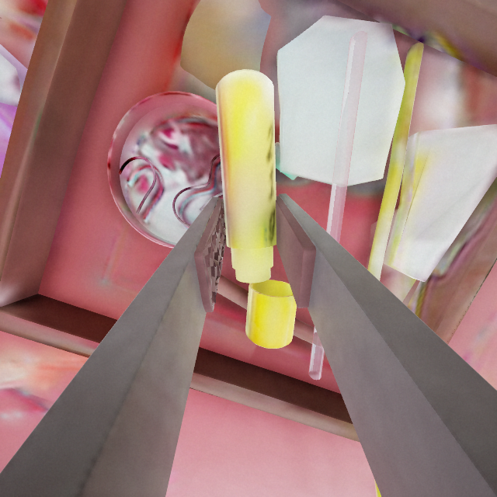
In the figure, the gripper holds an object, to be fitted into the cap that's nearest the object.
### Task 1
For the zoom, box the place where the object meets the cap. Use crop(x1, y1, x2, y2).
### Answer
crop(170, 80, 410, 320)
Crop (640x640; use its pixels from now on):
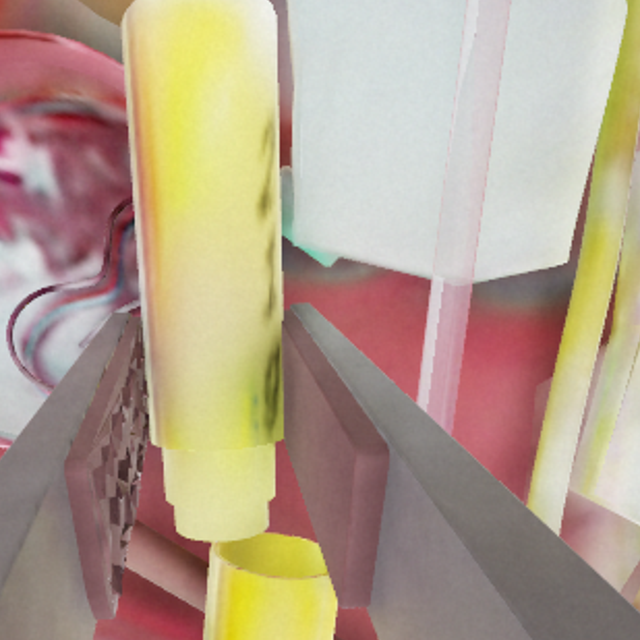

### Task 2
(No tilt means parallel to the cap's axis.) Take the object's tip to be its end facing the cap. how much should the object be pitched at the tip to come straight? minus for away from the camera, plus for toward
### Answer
+2°

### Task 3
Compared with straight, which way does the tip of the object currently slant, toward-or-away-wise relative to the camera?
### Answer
Away from the camera

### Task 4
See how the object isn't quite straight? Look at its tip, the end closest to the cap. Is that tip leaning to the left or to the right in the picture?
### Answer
Right

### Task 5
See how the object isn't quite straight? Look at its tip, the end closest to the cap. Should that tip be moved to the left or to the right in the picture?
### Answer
Left

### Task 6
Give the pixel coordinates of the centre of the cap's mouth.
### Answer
(275, 553)

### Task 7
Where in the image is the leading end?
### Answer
(222, 524)

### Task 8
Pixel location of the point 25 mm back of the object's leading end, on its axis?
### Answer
(215, 389)

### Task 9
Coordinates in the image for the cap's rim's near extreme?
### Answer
(276, 577)

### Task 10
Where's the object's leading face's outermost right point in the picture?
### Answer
(268, 524)

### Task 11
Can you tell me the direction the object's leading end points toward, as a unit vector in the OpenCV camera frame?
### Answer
[0.05, 0.98, 0.19]

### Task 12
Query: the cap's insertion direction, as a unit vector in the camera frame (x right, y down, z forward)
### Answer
[-0.07, 0.98, 0.17]

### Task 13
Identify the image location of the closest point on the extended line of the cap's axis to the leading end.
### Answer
(277, 530)

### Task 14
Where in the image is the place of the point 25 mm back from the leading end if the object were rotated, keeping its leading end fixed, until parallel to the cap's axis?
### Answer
(233, 389)

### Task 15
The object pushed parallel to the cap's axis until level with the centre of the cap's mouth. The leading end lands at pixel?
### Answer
(220, 548)

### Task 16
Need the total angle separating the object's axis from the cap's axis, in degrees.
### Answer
7°
